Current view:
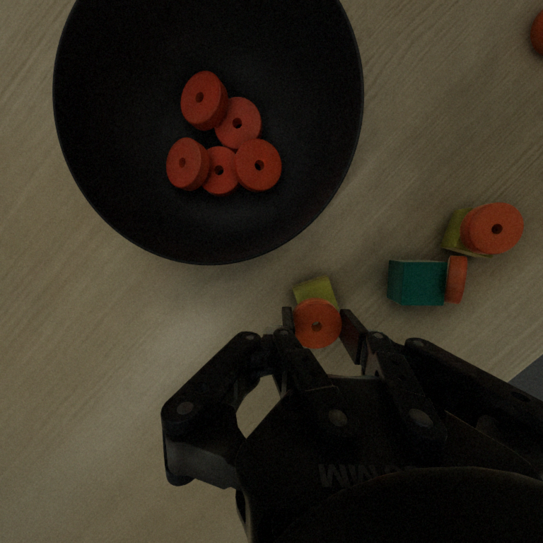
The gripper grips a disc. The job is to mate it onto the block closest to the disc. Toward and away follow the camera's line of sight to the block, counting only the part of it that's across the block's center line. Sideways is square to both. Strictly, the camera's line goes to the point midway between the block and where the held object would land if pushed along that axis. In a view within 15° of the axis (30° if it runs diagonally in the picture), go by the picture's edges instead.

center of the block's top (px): (315, 298)
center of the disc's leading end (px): (314, 320)
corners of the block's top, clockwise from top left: (291, 288), (328, 275), (339, 309), (303, 321)
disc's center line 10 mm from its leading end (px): (316, 326)
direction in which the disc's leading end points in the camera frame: [0.00, -0.23, 0.97]
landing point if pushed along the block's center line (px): (310, 312)
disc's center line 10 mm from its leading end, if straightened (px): (316, 324)

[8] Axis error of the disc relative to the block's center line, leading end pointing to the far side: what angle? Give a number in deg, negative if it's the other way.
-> -7

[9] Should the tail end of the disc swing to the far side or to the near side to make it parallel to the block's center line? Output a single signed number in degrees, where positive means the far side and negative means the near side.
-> -7

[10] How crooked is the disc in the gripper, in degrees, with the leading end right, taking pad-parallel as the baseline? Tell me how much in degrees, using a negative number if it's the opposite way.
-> 0

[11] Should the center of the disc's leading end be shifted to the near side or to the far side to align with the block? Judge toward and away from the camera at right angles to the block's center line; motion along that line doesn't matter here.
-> near side

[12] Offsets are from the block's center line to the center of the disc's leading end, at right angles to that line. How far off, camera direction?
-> 8.6 mm too far from the camera.
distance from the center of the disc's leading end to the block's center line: 12.2 mm
